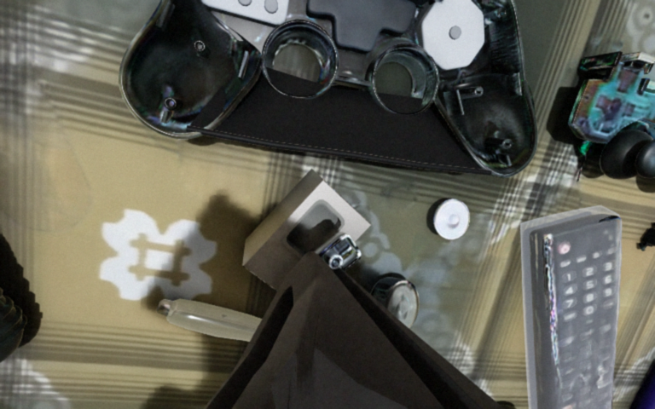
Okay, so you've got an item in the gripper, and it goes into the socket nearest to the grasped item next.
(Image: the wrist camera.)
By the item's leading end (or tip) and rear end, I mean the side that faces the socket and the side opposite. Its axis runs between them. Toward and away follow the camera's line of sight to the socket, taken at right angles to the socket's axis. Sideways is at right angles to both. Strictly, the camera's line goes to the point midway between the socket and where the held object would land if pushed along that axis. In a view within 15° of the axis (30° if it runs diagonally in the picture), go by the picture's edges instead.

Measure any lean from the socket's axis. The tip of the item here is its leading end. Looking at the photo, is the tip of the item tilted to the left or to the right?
To the left.

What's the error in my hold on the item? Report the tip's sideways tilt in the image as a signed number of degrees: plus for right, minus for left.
-9°

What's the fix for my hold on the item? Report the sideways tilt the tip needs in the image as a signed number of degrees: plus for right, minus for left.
9°

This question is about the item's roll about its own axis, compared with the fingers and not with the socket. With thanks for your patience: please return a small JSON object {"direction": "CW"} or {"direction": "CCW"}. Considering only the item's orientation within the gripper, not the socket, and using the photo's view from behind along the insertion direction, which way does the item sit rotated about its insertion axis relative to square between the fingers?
{"direction": "CW"}

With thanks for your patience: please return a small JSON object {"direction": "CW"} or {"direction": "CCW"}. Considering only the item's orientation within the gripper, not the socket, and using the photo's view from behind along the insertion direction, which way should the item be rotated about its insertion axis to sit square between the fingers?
{"direction": "CCW"}

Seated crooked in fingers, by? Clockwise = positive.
+20°

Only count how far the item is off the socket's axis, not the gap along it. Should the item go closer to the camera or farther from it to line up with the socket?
Closer

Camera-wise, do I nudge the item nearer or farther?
nearer

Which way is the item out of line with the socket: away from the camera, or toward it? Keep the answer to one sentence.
It is out of line away from the camera.

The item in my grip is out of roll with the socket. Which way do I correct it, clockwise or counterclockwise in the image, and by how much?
Counterclockwise, by 13°.

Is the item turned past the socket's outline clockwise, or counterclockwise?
clockwise
